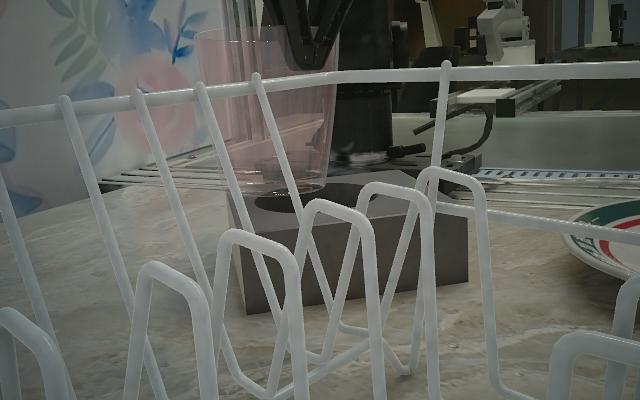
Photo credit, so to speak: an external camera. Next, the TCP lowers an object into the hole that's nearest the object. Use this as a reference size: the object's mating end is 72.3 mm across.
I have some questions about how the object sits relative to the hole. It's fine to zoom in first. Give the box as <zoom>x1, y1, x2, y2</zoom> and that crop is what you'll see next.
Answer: <zoom>110, 0, 420, 310</zoom>
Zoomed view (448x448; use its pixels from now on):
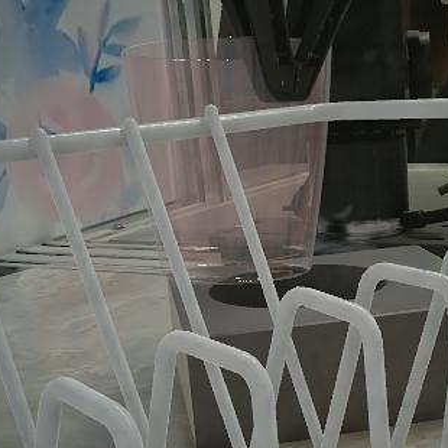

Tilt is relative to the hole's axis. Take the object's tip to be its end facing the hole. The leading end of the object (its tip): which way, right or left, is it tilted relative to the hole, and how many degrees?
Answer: Left, 2°

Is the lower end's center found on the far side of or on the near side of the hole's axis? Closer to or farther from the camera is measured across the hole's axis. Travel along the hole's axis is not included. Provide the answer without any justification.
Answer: Far side

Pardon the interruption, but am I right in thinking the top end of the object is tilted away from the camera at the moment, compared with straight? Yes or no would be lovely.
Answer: Yes

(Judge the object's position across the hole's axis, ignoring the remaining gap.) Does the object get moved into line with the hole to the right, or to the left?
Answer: right

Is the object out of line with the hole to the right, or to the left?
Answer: left

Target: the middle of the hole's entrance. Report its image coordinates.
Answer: (298, 284)

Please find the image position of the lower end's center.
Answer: (237, 273)

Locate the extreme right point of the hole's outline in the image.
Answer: (387, 276)

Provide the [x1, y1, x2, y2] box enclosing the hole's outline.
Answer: [208, 264, 388, 308]

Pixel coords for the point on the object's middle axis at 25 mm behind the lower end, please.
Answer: (235, 213)

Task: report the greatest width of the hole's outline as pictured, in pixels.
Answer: 181

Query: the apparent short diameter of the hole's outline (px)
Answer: 42

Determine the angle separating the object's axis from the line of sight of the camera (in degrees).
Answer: 82

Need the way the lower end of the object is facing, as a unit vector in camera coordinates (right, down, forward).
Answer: [0.04, 0.99, 0.16]

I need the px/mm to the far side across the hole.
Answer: 0.6

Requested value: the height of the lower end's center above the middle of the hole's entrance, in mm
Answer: 5

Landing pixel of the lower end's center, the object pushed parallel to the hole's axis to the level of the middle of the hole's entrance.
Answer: (238, 284)

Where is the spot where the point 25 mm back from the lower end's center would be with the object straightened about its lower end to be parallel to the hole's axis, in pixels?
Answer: (232, 214)

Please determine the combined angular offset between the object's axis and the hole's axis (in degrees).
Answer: 5
